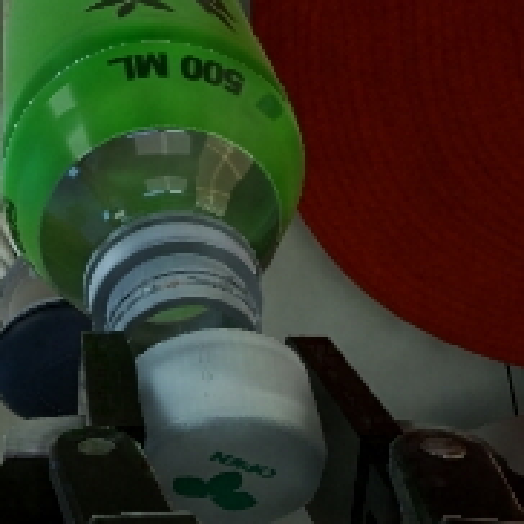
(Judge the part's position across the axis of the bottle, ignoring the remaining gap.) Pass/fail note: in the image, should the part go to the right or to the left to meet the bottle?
To the left
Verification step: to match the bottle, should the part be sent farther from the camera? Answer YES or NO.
YES
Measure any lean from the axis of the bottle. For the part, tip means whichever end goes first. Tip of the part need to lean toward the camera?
No
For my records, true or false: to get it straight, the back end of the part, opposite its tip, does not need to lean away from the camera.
True
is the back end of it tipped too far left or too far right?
left
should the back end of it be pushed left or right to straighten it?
right
